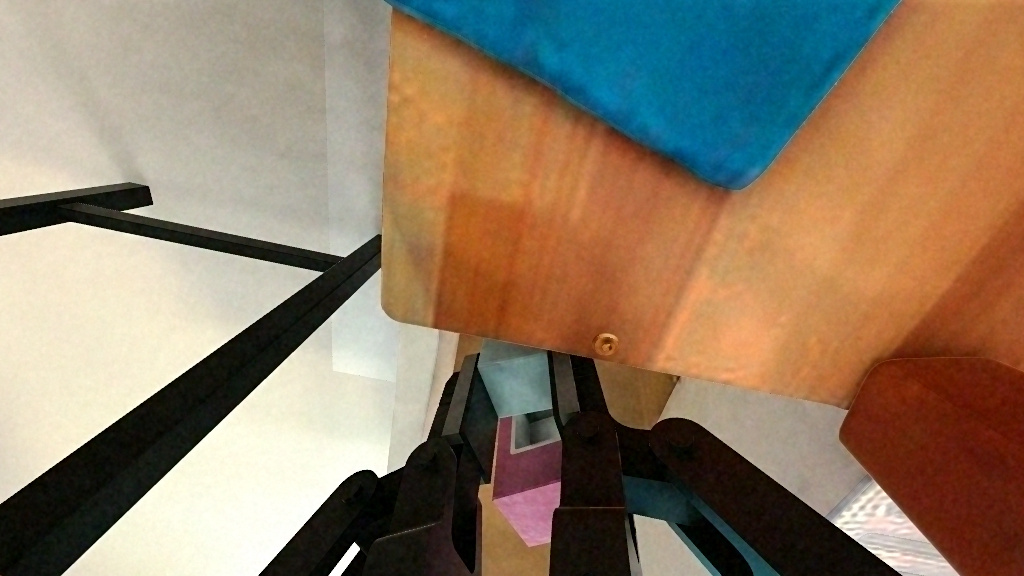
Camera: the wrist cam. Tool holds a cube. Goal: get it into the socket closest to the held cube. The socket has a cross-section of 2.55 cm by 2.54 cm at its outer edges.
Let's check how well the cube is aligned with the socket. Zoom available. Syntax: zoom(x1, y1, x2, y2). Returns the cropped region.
zoom(480, 340, 670, 530)
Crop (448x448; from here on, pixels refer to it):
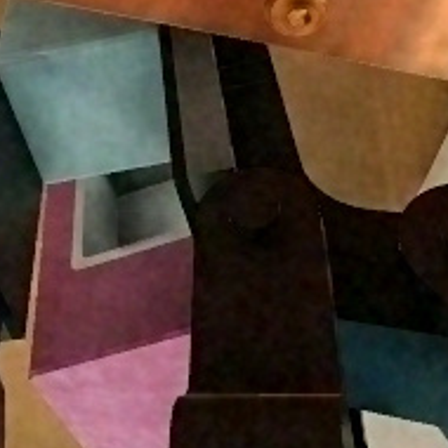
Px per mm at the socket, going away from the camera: 4.0
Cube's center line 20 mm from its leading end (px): (84, 18)
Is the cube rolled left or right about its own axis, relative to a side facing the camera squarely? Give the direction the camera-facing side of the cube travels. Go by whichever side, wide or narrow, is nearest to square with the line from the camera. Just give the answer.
Left
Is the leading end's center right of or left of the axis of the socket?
Right
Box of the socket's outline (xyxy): [81, 106, 223, 259]
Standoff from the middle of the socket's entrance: 19.8 mm
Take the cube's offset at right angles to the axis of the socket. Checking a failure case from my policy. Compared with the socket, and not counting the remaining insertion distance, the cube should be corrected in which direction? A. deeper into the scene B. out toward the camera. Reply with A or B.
A
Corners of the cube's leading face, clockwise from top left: (55, 84), (187, 56), (199, 159), (42, 188)
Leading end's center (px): (120, 118)
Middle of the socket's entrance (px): (147, 178)
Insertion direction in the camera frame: [0.44, 0.82, 0.37]
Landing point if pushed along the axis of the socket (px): (168, 200)
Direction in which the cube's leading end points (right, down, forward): [0.29, 0.88, 0.39]
